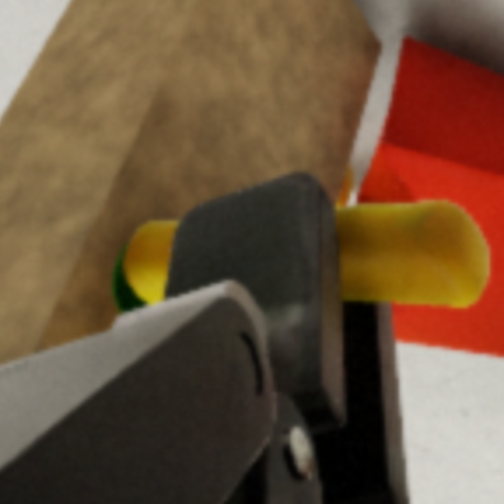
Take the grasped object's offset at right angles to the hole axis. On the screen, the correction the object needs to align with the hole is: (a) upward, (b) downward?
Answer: (b) downward

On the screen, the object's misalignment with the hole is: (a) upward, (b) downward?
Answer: (a) upward

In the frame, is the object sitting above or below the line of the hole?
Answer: Above

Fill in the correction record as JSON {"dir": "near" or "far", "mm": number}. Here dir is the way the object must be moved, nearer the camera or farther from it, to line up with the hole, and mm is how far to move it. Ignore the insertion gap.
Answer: {"dir": "far", "mm": 1.6}
